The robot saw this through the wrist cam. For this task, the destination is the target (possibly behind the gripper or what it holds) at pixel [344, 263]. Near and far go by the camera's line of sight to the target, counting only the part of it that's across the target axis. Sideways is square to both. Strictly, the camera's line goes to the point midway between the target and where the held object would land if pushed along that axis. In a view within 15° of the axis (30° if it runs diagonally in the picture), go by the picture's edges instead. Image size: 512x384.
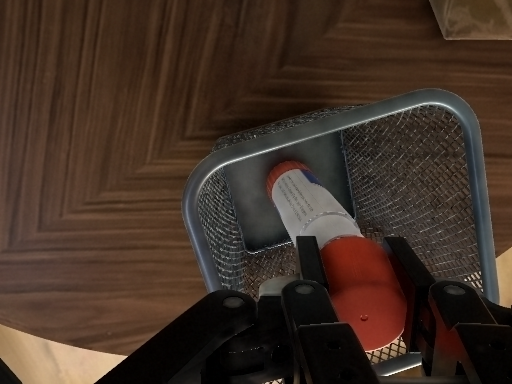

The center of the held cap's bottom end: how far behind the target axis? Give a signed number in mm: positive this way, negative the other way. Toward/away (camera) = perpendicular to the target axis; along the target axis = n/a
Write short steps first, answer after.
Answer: Leading end at (350,270), target at (344,263)
Gap along the axis ≈ 7.8 mm
Pushed straight on, it lands at (343,260)
Its miss has a component of 3.7 px toward the viewer
Scale that way ≈ 2.42 px/mm
Offset = 3.7 / 2.42 = 1.5 mm
So: -1.5
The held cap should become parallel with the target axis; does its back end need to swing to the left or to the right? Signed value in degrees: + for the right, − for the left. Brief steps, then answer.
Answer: Leading end at (350,270)
20 mm back along its center line: (360,306)
If it were straight, that would be at (371,300)
The difference has a component of 12.0 px to the left
At about 3.3 px/mm, that's 12.0 / 3.3 = 3.6 mm
Its back end leans asin(3.6 / 20) = 10° that way, so its leading end points to the right
So: 10
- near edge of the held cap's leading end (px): (330,241)
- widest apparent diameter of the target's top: 64 px
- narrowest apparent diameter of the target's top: 55 px
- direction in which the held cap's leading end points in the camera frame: [0.02, -0.39, 0.92]
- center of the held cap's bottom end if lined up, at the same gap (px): (351,274)
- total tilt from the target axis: 11°
